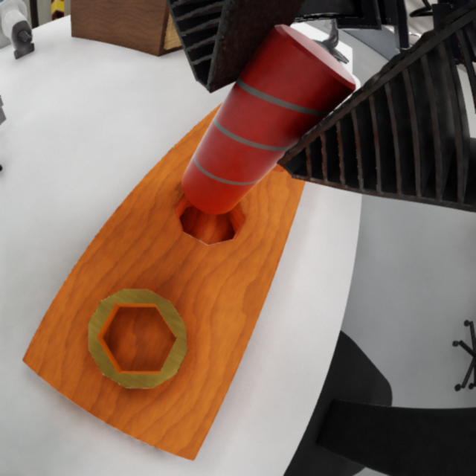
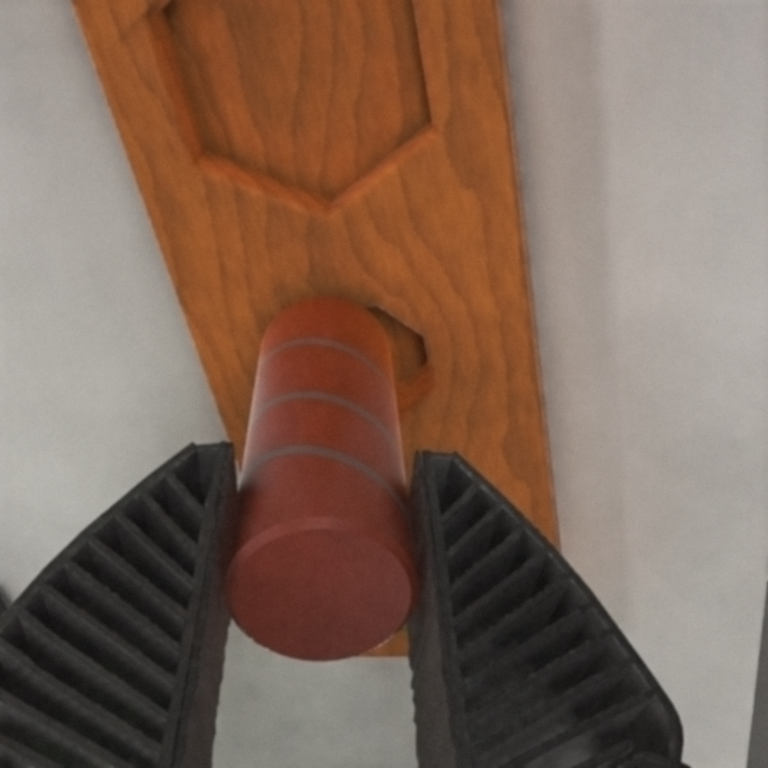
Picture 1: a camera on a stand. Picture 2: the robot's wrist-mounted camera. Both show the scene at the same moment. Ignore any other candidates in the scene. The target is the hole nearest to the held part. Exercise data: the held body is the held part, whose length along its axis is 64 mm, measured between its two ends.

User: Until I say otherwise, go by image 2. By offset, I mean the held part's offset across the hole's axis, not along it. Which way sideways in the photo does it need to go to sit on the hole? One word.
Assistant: right
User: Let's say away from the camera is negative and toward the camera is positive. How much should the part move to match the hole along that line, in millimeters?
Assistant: -3.7 mm
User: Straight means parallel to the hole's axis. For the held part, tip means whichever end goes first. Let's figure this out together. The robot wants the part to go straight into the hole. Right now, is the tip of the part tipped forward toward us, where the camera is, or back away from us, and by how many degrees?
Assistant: Back away from us, 7.6 degrees.
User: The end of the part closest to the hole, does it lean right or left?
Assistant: It leans left.
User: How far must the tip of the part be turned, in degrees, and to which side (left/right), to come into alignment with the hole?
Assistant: 9.3 degrees, right
